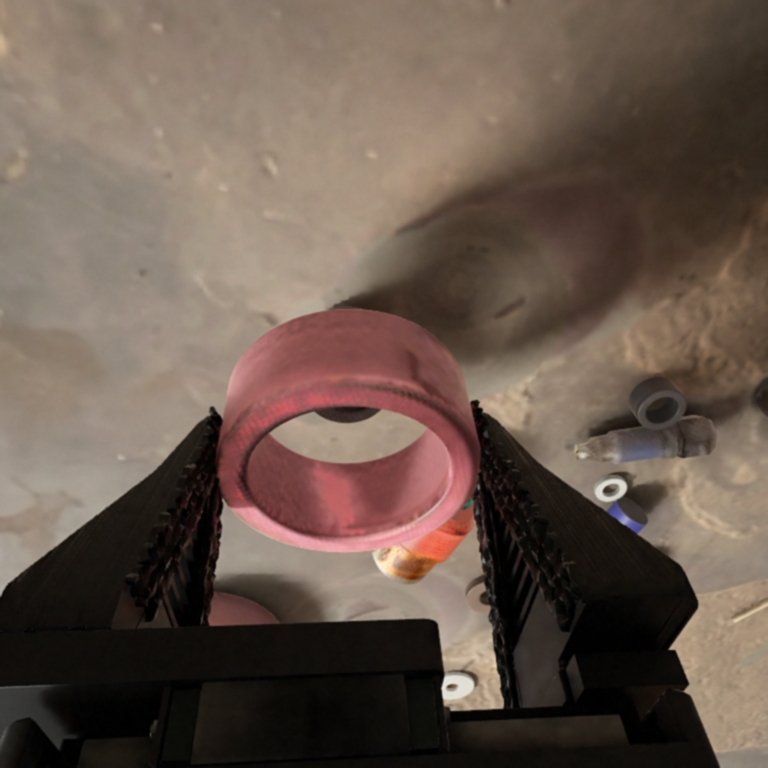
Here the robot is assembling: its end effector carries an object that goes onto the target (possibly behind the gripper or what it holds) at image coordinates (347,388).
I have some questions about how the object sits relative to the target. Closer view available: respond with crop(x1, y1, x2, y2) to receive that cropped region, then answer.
crop(170, 210, 500, 540)
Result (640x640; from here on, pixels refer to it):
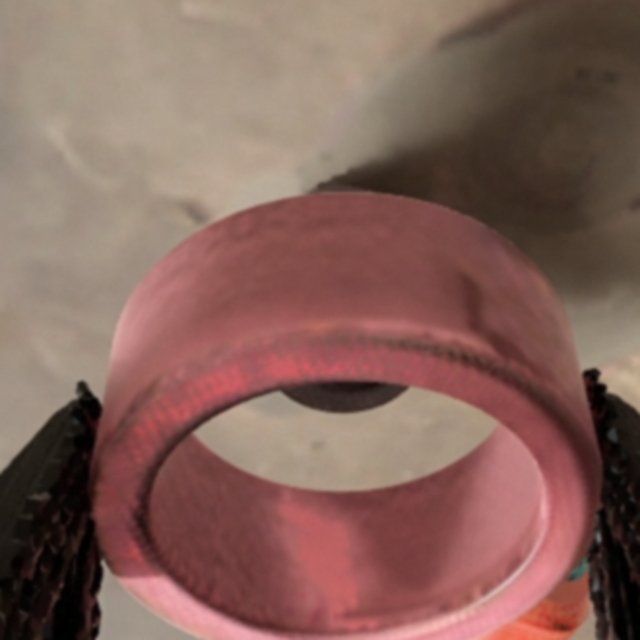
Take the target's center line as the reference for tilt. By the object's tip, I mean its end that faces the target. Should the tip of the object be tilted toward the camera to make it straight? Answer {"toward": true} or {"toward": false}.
{"toward": false}
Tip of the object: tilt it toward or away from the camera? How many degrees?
Away, 8.8°
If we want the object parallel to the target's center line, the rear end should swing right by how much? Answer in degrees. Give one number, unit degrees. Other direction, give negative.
-0.3
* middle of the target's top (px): [343, 346]
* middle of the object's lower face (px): [346, 374]
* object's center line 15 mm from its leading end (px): [347, 447]
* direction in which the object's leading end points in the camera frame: [-0.06, -0.68, 0.73]
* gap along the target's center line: 7.7 mm
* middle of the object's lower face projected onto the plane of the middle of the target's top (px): [345, 346]
